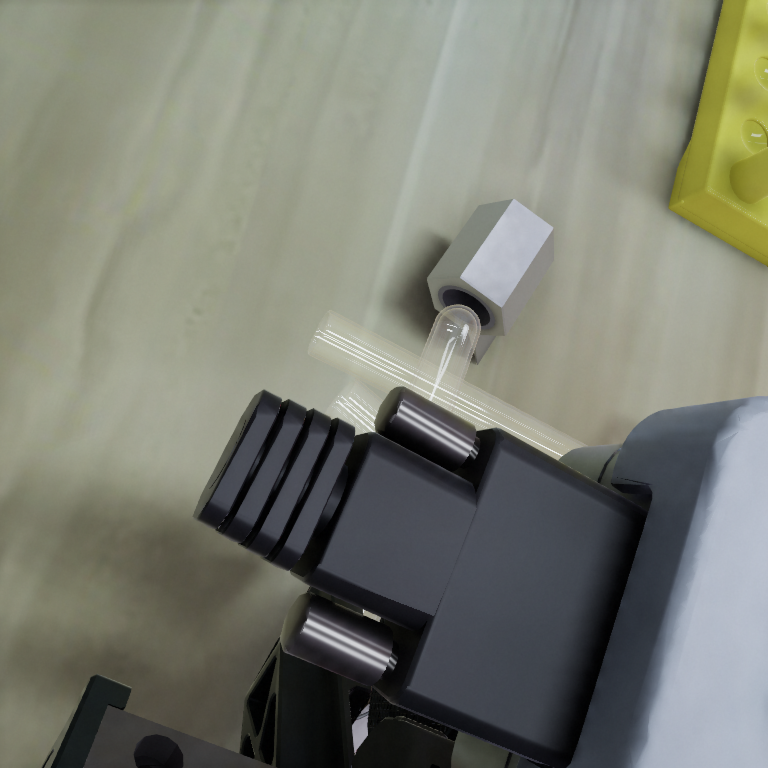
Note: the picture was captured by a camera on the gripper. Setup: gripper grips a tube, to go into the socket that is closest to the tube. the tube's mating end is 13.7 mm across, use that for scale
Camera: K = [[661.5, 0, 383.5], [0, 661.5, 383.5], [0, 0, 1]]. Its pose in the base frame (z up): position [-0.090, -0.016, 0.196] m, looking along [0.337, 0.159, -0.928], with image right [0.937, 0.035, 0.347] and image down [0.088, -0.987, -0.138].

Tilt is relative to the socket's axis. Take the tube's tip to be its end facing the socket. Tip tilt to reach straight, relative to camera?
4° toward the camera.

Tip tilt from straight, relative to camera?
4° away from the camera.

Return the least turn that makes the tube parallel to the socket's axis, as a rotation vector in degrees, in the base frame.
[5, -3, -10]

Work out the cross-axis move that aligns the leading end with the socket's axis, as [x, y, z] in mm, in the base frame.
[0.4, -0.3, -0.9]

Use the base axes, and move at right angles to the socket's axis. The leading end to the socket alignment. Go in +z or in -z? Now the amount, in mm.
-z, 0.9 mm

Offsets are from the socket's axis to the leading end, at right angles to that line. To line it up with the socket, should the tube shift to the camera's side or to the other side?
the other side
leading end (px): [464, 308]
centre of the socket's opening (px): [465, 307]
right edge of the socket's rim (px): [488, 323]
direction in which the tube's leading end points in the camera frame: [0.35, -0.86, 0.38]
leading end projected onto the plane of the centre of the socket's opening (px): [466, 306]
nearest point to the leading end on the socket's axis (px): [464, 310]
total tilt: 12°
